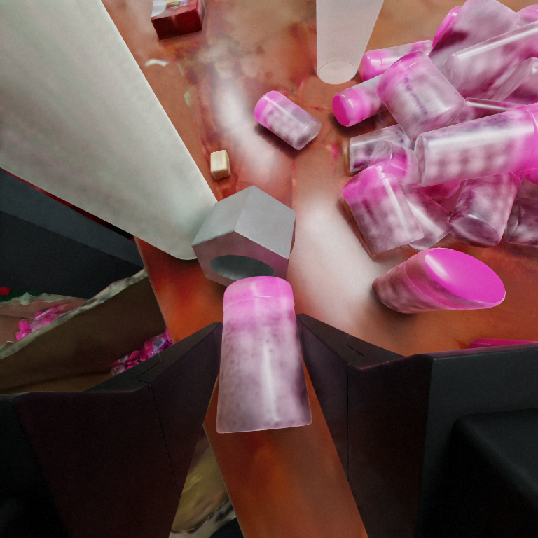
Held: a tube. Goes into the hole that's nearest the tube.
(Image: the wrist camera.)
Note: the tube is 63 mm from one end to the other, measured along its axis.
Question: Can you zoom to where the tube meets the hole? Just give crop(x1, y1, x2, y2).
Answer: crop(60, 180, 360, 480)
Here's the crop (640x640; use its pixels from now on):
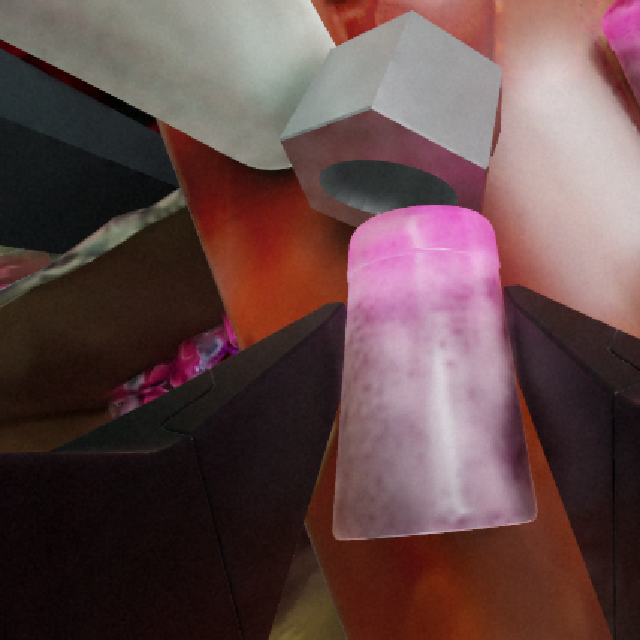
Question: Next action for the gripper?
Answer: Tilt the tube's back end 14 deg to the left and 4 deg away from the viewer, pivoting on its leading end. Shift the tube 12 mm to the left and 3 mm away from the viewer. Then guide it straight in.
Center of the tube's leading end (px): [421, 224]
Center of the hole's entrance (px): [387, 191]
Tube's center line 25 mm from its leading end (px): [426, 315]
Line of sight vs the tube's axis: 57 deg
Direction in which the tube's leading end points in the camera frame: [-0.08, -0.79, 0.61]
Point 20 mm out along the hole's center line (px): [366, 253]
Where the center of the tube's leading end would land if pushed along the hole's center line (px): [428, 197]
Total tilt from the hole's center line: 14 deg
